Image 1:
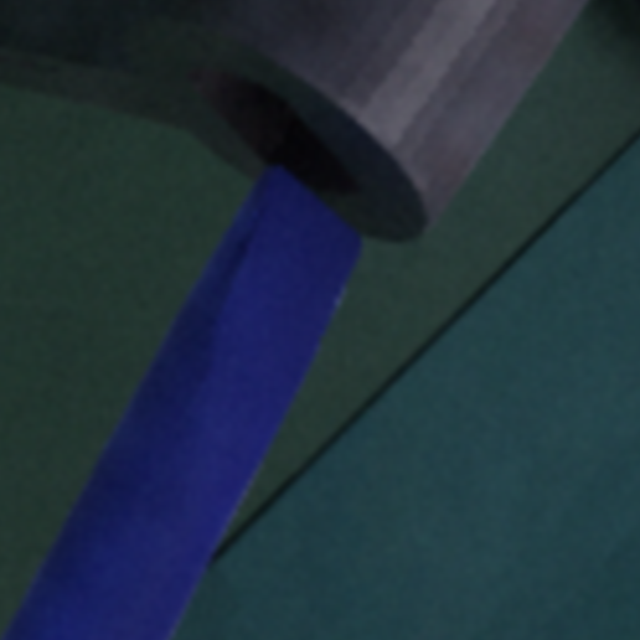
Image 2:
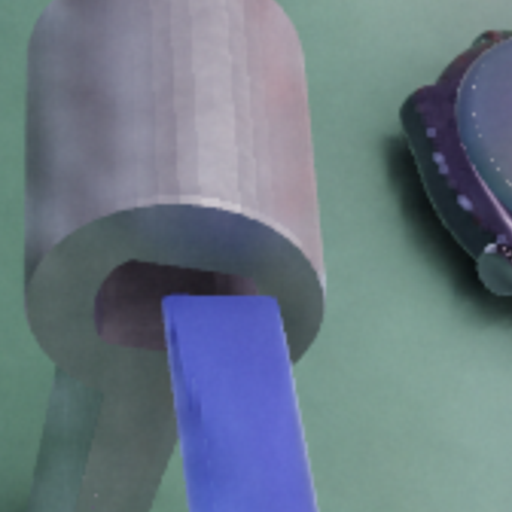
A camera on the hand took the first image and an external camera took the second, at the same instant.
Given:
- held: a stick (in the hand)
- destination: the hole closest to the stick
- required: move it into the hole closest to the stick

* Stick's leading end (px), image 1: (317, 200)
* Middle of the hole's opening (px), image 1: (273, 132)
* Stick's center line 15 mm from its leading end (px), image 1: (205, 412)
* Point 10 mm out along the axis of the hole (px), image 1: (181, 260)
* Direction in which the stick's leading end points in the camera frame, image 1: [0.48, -0.82, 0.31]
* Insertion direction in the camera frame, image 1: [0.58, -0.79, 0.21]
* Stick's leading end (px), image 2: (219, 298)
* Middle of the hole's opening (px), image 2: (176, 310)
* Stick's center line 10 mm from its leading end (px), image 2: (234, 393)
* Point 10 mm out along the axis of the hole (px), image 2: (181, 416)
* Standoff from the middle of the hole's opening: 2.9 mm
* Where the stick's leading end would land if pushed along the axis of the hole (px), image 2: (217, 268)
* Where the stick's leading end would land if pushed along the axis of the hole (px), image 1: (344, 163)

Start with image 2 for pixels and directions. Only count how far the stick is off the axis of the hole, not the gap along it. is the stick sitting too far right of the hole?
yes

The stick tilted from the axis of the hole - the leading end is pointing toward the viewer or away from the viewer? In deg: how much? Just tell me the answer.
Away, 7.6°

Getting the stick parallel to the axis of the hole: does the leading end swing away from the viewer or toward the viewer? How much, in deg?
Toward, 7.6°

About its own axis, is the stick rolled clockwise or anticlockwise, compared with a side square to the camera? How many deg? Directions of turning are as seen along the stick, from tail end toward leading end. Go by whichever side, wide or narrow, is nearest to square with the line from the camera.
Clockwise, 11.4°

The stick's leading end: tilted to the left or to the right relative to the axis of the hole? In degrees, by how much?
Left, 3.7°

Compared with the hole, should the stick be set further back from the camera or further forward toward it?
Further back

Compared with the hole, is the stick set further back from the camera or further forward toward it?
Further forward

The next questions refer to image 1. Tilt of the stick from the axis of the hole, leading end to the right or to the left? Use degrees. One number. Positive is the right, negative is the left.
-6.4
